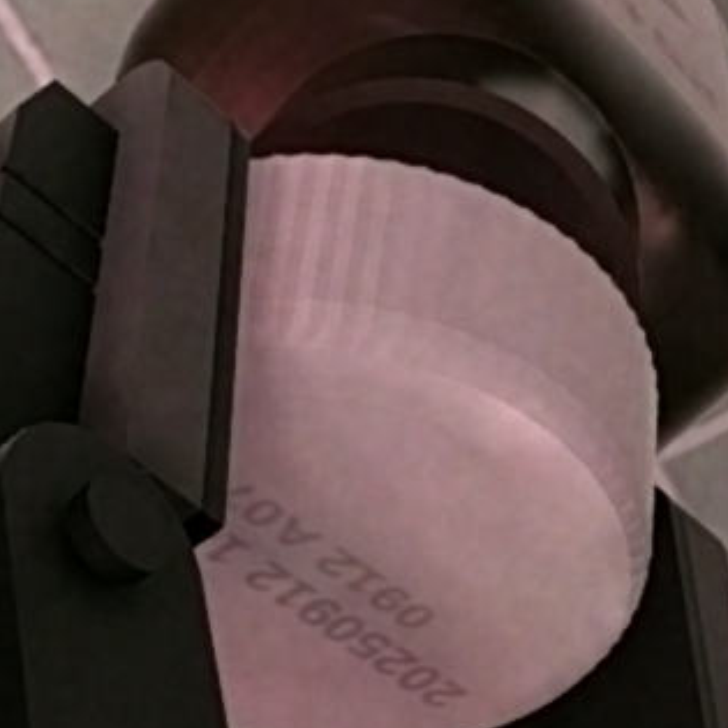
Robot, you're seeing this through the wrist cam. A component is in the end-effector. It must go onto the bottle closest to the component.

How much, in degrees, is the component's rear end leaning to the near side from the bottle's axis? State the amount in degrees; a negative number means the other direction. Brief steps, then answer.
If it were straight, the component would be seen about 19° from end-on
It's seen about 46° from end-on
Its rear end leans 46 - 19 = 27° to the far side, so its leading end points to the near side
=> -27
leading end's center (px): [345, 389]
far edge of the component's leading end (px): [260, 570]
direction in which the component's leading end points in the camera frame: [0.09, -0.73, 0.68]
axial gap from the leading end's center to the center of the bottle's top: 21.0 mm
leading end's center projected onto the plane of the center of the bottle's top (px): [378, 303]
